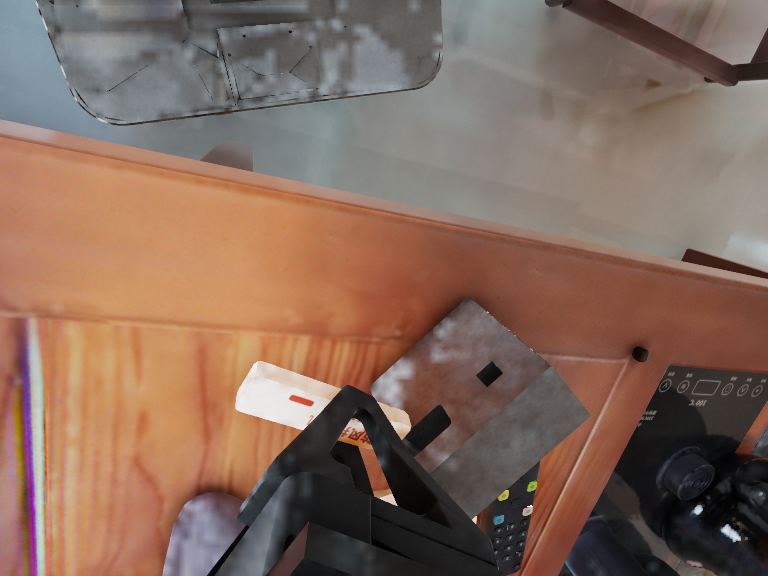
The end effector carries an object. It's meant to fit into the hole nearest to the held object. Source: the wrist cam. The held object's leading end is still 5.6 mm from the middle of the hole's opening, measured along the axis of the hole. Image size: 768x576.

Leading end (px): (399, 433)
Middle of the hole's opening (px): (426, 430)
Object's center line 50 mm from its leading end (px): (298, 401)
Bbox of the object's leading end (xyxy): [387, 414, 413, 452]
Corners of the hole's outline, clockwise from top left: (402, 437), (440, 403), (452, 422), (412, 459)
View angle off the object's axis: 58°
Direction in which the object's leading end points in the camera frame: [0.83, 0.40, 0.39]
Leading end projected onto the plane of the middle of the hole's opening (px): (407, 439)
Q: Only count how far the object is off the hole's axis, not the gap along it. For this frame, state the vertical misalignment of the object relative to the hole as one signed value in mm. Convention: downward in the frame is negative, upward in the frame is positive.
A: -8.6 mm
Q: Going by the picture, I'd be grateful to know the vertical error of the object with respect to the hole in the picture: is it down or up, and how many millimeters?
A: Down, 8.6 mm
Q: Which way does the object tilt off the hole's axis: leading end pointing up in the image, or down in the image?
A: Up
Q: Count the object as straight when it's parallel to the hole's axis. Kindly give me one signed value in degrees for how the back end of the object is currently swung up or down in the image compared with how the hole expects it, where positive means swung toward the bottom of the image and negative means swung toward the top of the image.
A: +17°
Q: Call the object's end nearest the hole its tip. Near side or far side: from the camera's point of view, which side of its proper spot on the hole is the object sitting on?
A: Far side
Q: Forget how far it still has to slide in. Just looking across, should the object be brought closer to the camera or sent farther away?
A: closer
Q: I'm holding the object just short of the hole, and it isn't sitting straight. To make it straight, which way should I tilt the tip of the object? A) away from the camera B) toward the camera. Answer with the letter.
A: A
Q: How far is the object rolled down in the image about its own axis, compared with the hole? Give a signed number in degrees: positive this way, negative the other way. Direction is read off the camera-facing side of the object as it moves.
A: +9
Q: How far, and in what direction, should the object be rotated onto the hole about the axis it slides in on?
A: 9 degrees counterclockwise
